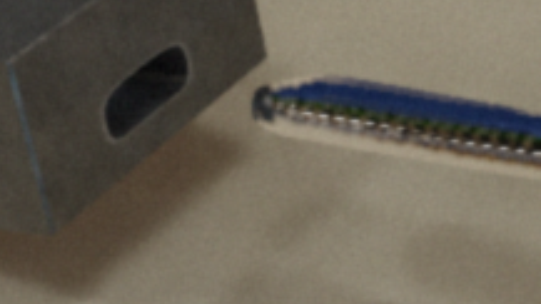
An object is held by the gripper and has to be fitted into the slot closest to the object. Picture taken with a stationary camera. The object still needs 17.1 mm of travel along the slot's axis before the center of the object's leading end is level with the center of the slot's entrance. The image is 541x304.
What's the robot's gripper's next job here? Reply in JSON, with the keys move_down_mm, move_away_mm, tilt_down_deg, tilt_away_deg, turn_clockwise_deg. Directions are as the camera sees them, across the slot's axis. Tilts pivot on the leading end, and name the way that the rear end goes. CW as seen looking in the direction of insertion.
{"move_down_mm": 0.3, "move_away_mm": -3.9, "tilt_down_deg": -6, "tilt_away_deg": -4, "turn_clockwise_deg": 0}
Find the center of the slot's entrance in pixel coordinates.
[147, 89]
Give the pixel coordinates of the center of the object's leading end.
[265, 95]
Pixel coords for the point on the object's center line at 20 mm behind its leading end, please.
[398, 120]
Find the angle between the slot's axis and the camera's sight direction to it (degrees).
55
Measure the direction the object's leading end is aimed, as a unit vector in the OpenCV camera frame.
[-0.78, -0.16, 0.60]
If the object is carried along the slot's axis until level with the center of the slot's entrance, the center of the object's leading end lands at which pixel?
[163, 89]
